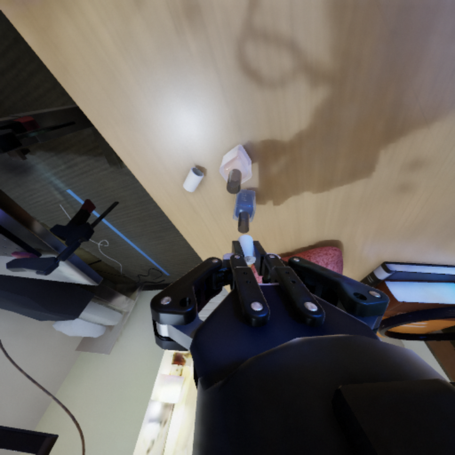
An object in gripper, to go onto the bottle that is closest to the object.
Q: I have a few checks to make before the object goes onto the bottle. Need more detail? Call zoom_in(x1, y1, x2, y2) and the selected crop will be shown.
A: zoom_in(190, 190, 290, 290)
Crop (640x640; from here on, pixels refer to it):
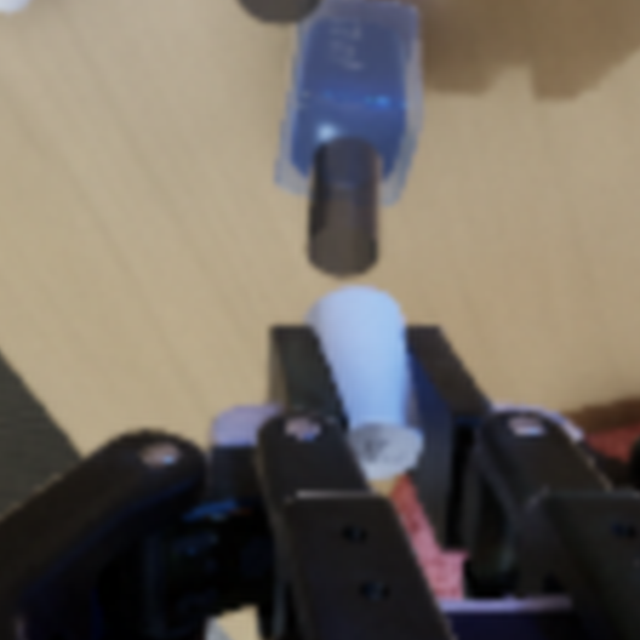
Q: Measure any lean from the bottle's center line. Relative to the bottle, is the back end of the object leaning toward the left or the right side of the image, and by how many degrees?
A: Toward the right side, 7.9 degrees
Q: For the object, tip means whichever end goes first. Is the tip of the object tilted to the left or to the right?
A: The tip is tilted to the left.
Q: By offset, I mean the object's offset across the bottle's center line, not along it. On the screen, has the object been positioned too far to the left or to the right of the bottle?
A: It has been positioned too far to the right.
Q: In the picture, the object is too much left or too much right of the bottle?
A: Too much right
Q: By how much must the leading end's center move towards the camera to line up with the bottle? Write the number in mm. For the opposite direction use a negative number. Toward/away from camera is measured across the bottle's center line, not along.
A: +8.3
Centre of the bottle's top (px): (342, 253)
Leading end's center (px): (352, 320)
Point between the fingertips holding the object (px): (351, 376)
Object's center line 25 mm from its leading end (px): (371, 440)
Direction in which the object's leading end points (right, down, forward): [-0.04, -0.70, 0.71]
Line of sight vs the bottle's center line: 45.5°
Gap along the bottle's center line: 8.4 mm
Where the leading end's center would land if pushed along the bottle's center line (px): (353, 285)
